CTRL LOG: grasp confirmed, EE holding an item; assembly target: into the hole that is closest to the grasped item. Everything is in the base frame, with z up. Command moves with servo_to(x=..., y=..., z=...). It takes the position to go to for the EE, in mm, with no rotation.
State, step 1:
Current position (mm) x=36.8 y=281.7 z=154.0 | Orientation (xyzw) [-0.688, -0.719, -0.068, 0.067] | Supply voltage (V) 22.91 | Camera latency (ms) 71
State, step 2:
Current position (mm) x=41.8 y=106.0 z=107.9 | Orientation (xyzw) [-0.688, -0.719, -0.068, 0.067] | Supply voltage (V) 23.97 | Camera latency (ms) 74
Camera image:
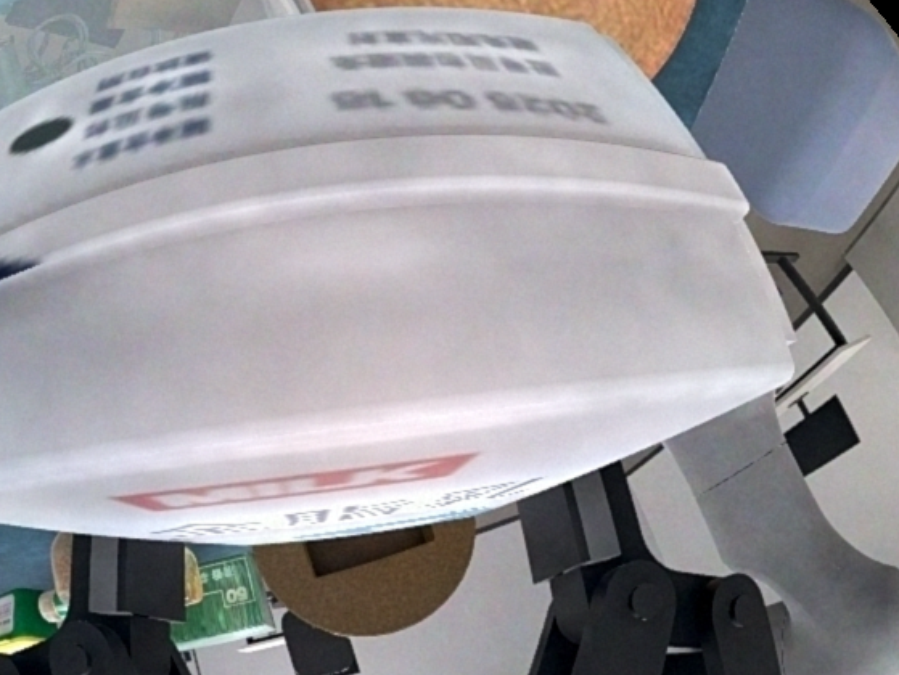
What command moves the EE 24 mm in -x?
servo_to(x=17.8, y=106.0, z=107.9)

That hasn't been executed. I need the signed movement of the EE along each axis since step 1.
x=5.0 y=-175.7 z=-46.1

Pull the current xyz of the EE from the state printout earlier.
x=41.8 y=106.0 z=107.9
